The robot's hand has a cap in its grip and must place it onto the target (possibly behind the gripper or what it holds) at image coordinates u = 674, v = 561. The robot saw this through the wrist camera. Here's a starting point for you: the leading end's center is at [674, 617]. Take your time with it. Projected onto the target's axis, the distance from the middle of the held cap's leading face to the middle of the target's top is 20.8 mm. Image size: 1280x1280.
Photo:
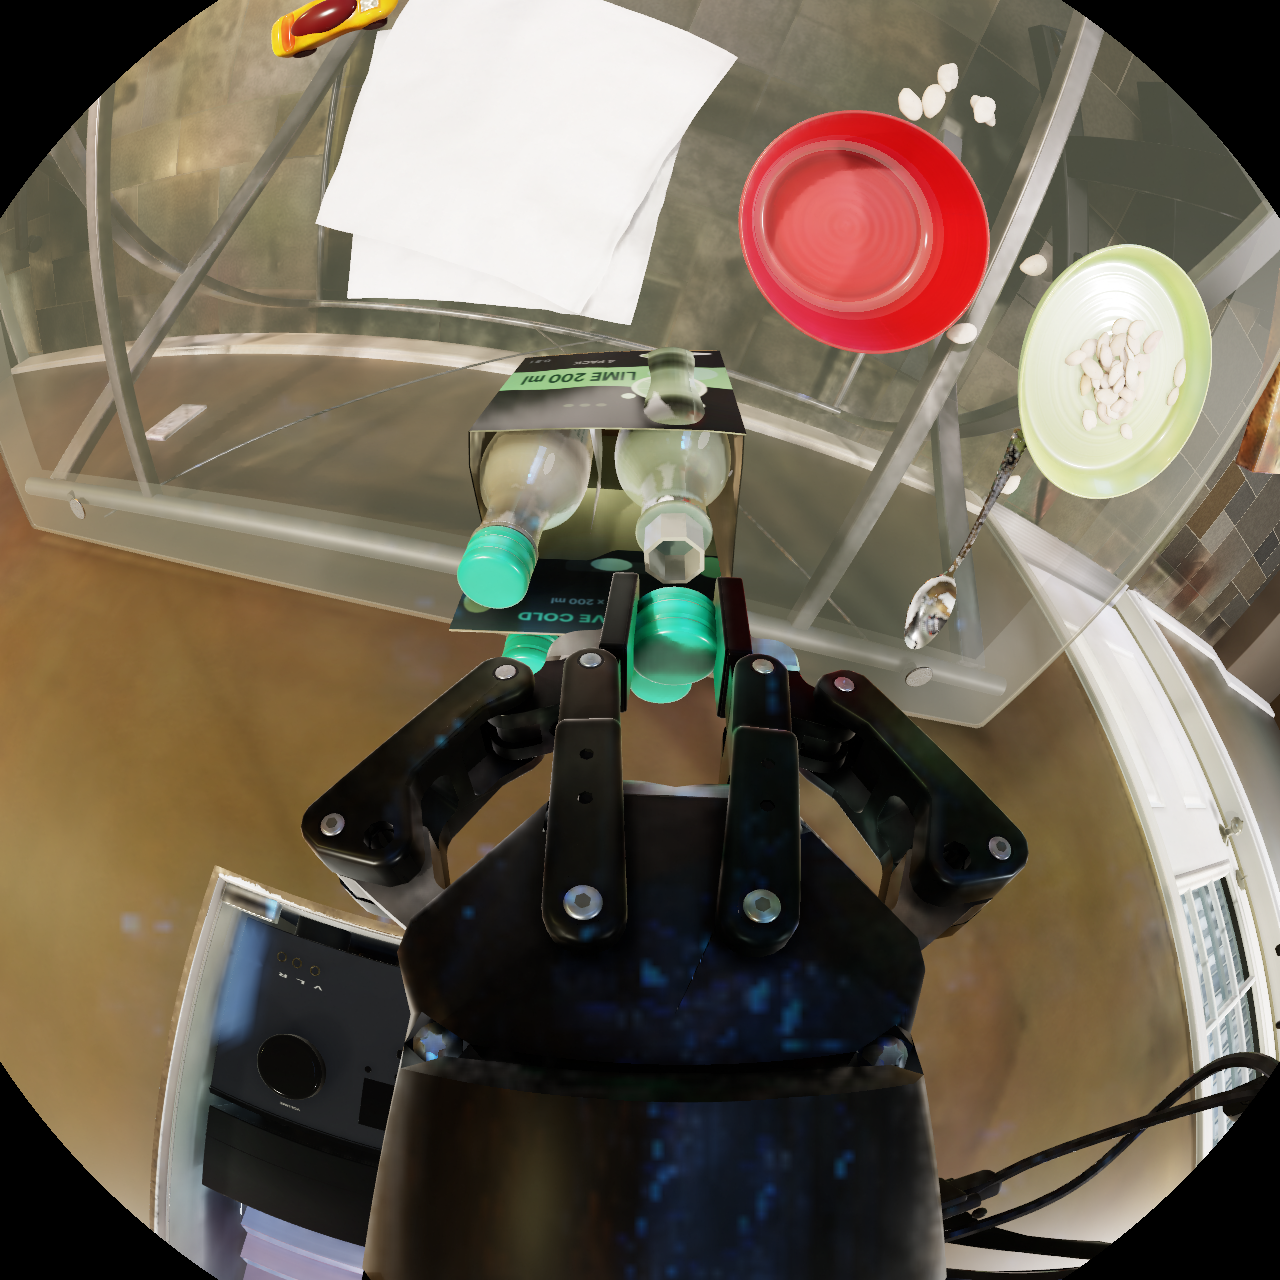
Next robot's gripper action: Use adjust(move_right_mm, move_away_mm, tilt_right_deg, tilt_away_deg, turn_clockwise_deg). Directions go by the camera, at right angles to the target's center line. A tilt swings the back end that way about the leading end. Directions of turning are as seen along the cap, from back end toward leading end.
adjust(-0.1, -4.3, 0, -2, 0)
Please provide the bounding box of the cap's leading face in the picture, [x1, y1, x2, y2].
[631, 585, 717, 644]
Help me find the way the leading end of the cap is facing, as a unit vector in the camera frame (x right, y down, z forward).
[0.05, -0.76, 0.65]
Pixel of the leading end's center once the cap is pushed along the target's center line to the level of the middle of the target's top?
[674, 571]
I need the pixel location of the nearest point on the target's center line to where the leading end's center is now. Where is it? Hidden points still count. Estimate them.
[674, 606]
